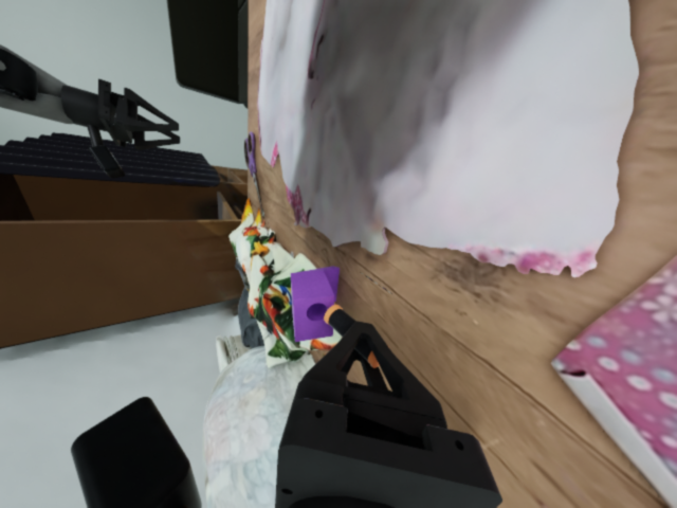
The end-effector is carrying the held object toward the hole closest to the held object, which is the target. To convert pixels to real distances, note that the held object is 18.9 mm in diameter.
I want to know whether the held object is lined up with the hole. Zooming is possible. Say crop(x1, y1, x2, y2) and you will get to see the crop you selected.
crop(290, 260, 400, 370)
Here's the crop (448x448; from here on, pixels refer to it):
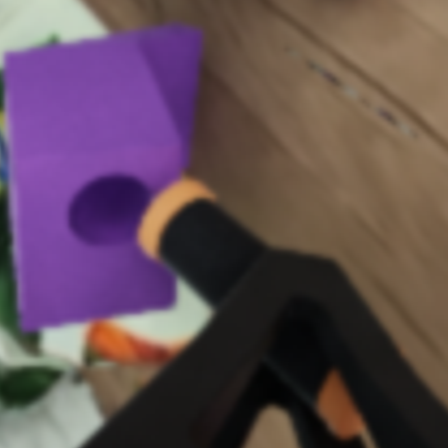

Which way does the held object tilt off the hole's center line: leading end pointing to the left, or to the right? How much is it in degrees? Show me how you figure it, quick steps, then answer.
Leading end at [170, 215]
30 mm back along its center line: [266, 300]
If it were straight, that would be at [206, 310]
The difference has a component of 63.3 px to the right
At about 5.08 px/mm, that's 63.3 / 5.08 = 12.5 mm
Its tail end leans asin(12.5 / 30) = 25° that way, so its leading end points to the left
Answer: Left, 25 degrees

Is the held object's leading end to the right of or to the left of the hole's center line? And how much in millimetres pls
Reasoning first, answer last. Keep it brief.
Leading end at [170, 215], hole at [111, 211]
Gap along the axis ≈ 5.6 mm
Pushed straight in, it lands at [165, 200]
Its miss has a component of 54.6 px to the right
Scale that way ≈ 4.42 px/mm
Offset = 54.6 / 4.42 = 12.4 mm
Answer: Right, 12.4 mm

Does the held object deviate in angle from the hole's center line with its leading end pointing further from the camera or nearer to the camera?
Nearer
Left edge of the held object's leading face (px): [138, 242]
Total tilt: 28 degrees
